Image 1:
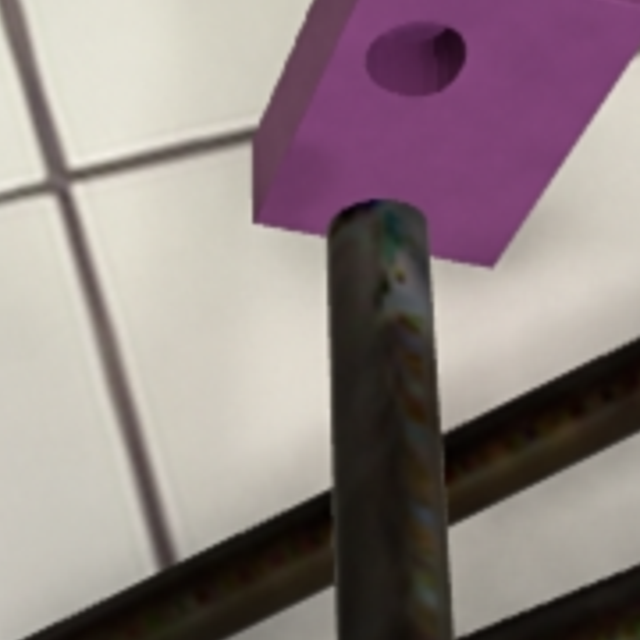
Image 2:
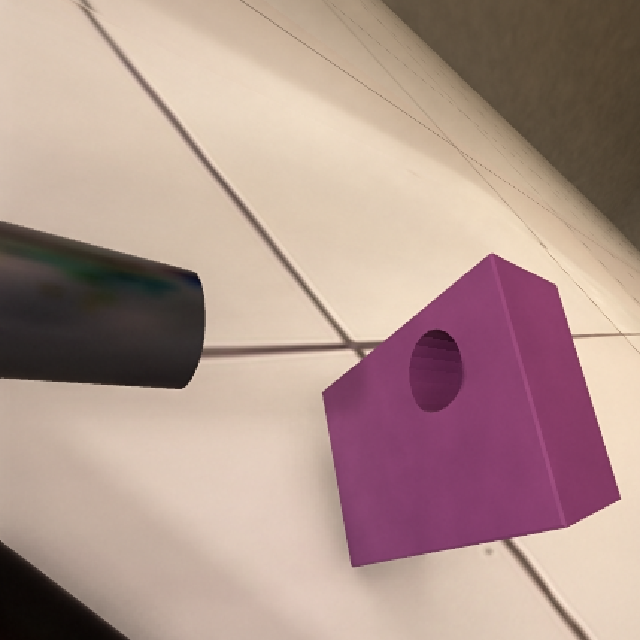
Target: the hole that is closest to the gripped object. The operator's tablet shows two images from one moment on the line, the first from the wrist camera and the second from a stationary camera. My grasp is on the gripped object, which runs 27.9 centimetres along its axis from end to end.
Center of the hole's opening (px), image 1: (417, 59)
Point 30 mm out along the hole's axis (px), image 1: (428, 189)
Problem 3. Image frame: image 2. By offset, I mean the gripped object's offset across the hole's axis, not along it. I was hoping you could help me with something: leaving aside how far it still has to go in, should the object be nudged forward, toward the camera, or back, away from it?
forward
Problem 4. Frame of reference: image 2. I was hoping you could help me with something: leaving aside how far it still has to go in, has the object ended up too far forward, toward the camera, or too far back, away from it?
back
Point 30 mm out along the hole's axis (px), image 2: (256, 355)
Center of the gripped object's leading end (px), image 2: (186, 331)
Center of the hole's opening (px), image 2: (434, 372)
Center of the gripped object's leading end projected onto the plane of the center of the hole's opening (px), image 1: (369, 81)
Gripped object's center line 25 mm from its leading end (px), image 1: (384, 348)
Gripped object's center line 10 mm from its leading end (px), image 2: (68, 313)
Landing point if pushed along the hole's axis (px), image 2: (409, 359)
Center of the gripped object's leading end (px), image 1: (379, 234)
